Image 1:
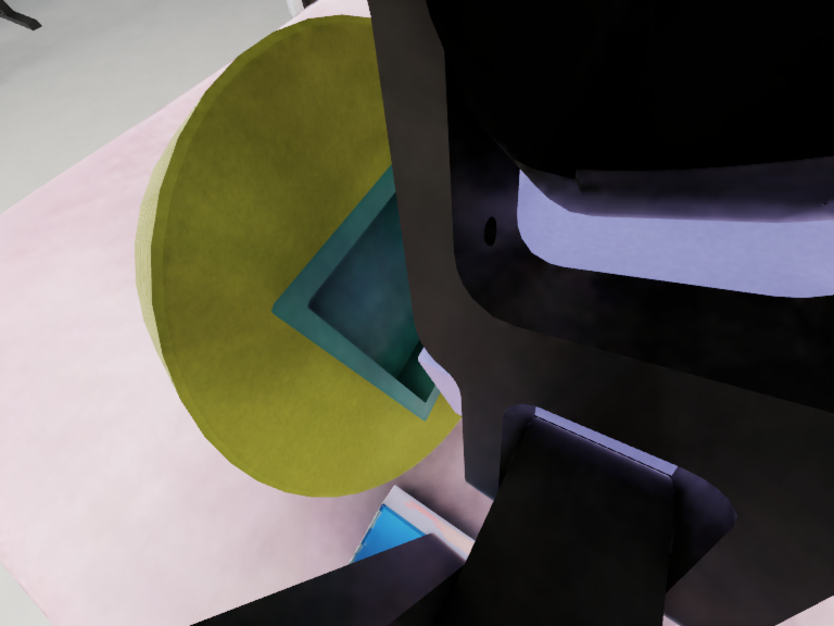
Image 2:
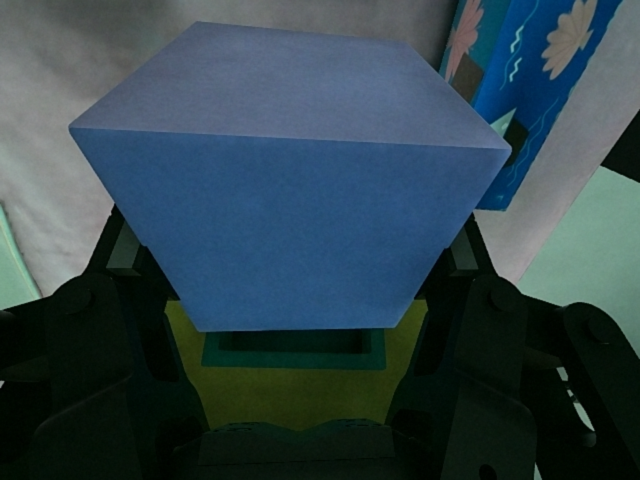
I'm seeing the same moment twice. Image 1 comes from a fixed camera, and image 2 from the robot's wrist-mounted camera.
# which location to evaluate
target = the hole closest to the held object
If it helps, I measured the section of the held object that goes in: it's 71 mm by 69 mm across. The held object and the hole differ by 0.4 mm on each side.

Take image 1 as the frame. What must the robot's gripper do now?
Tilt the held object's rear end 8.8° toward the top of the picture and 15.6° to the near side, pivoting on its leading end. Roll it 2.7° clockwise, as seen from its rear end. Shift the held object 2.2 mm toward the top of the picture and 3.1 mm to the near side. Then slide it straight in.

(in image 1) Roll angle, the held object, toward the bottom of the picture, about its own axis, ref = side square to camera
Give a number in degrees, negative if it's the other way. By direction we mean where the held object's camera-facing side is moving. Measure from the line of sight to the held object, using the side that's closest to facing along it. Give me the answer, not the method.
-26.4
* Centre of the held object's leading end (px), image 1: [483, 304]
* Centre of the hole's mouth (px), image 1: [428, 289]
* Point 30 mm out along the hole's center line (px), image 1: [498, 300]
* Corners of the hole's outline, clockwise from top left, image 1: [431, 147], [490, 281], [425, 403], [305, 305]
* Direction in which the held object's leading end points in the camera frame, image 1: [-0.85, -0.33, 0.41]
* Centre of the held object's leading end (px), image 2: [299, 251]
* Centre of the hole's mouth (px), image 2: [299, 275]
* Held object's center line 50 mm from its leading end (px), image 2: [297, 145]
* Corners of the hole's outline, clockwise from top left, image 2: [239, 209], [364, 215], [371, 354], [216, 350]
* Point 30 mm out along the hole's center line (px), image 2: [298, 254]
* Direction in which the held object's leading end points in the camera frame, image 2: [-0.04, 0.66, 0.75]
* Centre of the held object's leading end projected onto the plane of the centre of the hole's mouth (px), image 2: [300, 268]
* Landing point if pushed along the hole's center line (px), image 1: [431, 295]
